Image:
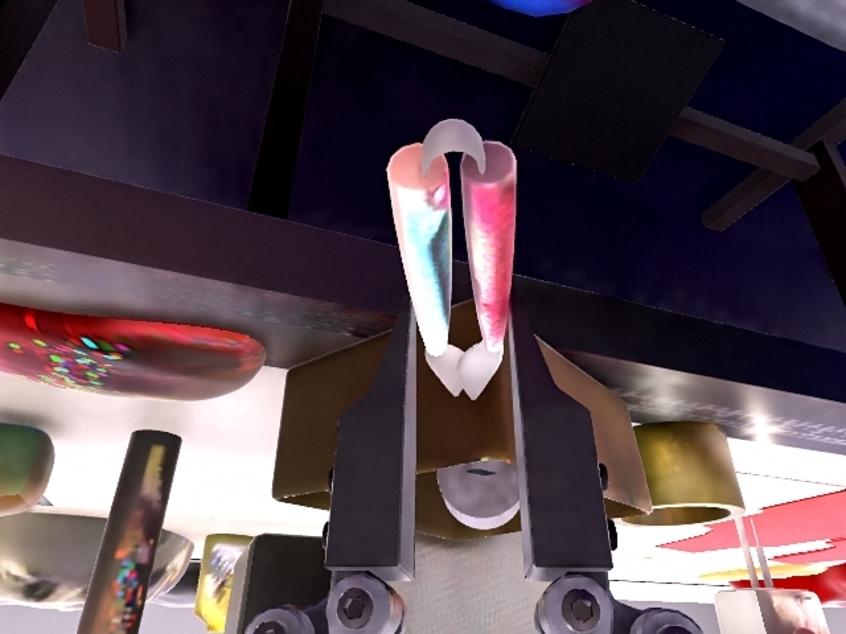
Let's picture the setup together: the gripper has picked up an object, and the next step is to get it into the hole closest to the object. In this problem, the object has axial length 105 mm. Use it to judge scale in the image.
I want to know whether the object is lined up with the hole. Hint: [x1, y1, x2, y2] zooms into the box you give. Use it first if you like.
[350, 260, 590, 500]
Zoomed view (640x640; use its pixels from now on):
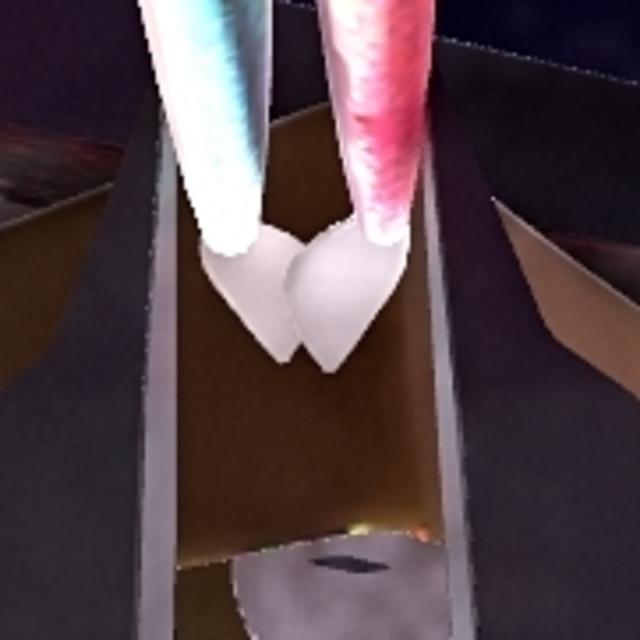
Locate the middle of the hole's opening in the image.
(349, 564)
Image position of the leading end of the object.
(306, 366)
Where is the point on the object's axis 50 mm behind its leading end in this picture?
(289, 147)
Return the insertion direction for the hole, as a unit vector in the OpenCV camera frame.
[0.12, 0.50, 0.86]
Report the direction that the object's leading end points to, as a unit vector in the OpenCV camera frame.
[0.09, 0.51, 0.85]
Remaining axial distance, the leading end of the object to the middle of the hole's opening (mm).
Unclear from nearly end-on: roughly 78 to 105 mm. A side view would settle it.
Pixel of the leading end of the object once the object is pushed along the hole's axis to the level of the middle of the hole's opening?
(336, 567)
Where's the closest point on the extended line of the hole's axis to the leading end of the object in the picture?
(326, 362)
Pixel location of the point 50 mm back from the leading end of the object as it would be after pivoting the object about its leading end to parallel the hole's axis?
(275, 156)
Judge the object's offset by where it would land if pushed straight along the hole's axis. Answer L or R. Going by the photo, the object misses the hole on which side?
L
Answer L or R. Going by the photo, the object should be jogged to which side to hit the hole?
R
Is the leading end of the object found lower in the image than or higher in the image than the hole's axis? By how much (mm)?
lower, 0.5 mm
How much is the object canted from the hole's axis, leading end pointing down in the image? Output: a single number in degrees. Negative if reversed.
1
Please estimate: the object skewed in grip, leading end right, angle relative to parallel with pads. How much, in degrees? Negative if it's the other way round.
0
